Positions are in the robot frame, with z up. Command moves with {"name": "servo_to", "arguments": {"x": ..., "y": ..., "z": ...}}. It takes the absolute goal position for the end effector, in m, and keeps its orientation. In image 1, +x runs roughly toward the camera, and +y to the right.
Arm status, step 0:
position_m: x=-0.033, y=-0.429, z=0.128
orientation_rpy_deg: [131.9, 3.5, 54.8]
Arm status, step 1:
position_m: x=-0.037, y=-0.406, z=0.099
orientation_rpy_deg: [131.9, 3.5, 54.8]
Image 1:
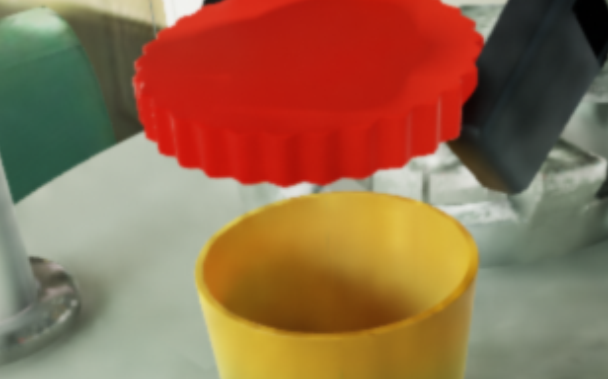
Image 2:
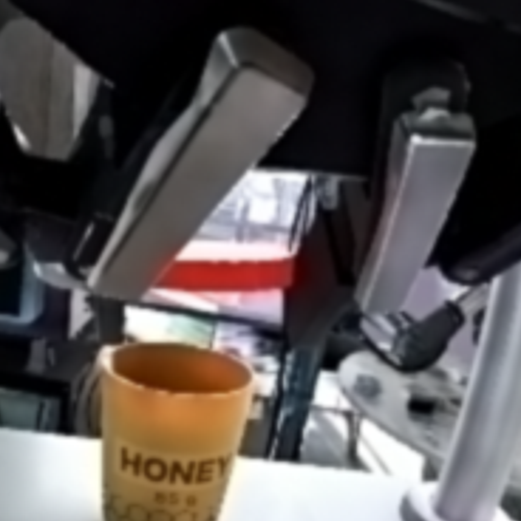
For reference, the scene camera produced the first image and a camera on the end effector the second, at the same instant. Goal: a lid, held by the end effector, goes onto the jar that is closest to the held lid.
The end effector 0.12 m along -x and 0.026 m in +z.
{"name": "servo_to", "arguments": {"x": -0.157, "y": -0.406, "z": 0.125}}
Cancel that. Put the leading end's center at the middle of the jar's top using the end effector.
{"name": "servo_to", "arguments": {"x": -0.035, "y": -0.404, "z": 0.073}}
